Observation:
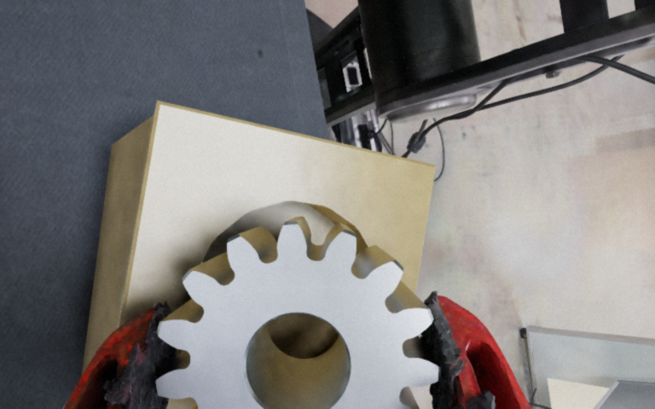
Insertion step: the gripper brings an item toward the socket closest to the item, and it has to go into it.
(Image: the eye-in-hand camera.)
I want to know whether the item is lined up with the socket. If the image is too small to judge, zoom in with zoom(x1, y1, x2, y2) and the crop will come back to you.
zoom(70, 29, 450, 409)
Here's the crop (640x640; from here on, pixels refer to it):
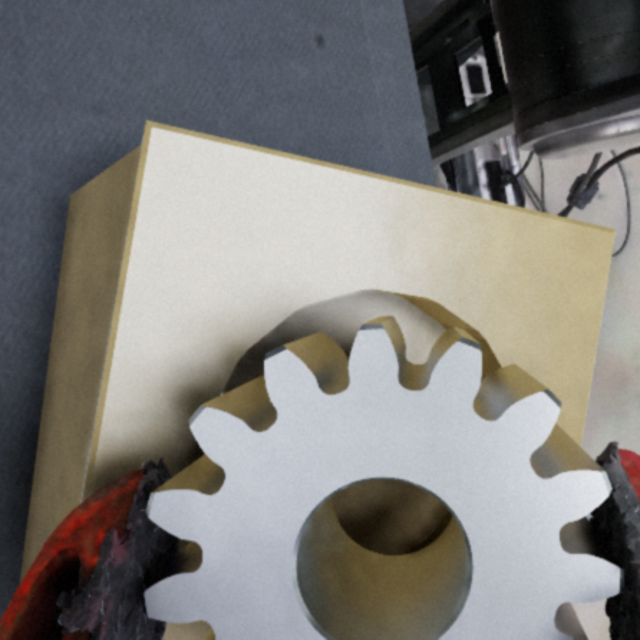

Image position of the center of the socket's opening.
(374, 456)

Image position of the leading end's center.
(394, 491)

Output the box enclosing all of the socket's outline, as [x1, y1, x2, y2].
[202, 289, 519, 621]

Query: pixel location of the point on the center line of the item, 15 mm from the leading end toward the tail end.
(388, 530)

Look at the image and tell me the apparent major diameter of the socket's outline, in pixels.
341 px

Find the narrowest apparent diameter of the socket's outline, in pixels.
304 px

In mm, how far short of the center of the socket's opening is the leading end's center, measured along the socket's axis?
8.8 mm

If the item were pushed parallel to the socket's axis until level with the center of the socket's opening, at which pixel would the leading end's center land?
(371, 472)

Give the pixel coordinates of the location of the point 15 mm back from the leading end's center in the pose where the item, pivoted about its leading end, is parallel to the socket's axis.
(444, 534)

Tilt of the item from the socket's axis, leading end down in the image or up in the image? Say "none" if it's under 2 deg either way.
down

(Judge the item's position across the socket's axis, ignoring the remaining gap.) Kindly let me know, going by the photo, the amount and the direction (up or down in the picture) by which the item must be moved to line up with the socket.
Up, 2.1 mm
